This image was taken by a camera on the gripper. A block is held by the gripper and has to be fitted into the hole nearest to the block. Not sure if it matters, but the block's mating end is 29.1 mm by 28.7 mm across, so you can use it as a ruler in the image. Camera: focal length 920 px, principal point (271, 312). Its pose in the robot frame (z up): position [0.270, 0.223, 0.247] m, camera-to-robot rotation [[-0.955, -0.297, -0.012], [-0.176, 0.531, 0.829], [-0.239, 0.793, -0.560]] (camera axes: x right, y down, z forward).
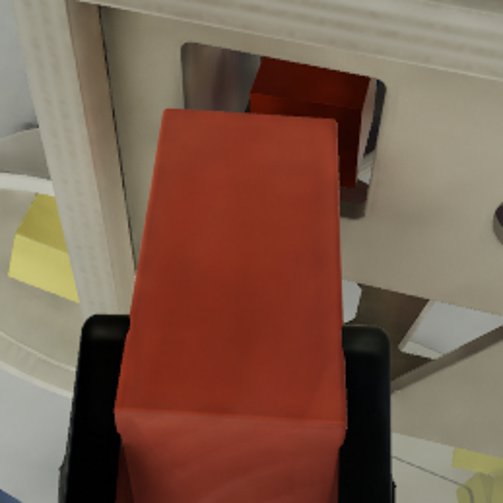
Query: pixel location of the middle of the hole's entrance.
(278, 137)

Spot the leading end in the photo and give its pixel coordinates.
(247, 177)

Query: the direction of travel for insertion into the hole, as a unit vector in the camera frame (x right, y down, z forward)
[0.24, -0.79, 0.56]

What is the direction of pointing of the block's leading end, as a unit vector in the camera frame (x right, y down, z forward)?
[0.03, -0.76, 0.64]

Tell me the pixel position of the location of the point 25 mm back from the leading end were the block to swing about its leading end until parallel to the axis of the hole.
(208, 288)

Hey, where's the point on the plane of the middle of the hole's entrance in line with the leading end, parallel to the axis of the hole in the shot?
(259, 144)

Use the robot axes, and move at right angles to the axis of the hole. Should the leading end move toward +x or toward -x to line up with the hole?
-x

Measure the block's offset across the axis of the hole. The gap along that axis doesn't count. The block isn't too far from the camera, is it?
Yes, it is.

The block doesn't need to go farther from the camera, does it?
No, it doesn't.

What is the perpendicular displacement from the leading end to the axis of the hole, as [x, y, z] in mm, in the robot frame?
[-3.0, -3.0, 0.0]

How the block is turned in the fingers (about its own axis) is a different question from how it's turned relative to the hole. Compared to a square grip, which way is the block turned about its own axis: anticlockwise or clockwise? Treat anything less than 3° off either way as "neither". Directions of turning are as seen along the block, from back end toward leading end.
neither

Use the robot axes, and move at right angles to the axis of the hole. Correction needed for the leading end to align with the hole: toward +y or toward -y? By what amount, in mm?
3.0 mm -y

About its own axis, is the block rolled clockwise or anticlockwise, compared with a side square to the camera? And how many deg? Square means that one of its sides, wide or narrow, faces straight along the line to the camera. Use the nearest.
1° anticlockwise

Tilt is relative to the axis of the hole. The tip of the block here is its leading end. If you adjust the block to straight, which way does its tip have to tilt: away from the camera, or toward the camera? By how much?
Toward the camera, 8 degrees

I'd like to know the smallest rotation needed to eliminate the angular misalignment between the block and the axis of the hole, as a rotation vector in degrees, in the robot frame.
[-7, 11, 0]

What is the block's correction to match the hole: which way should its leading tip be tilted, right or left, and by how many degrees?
Right, 11 degrees

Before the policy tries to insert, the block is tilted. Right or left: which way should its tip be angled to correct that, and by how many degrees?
Right, 11 degrees
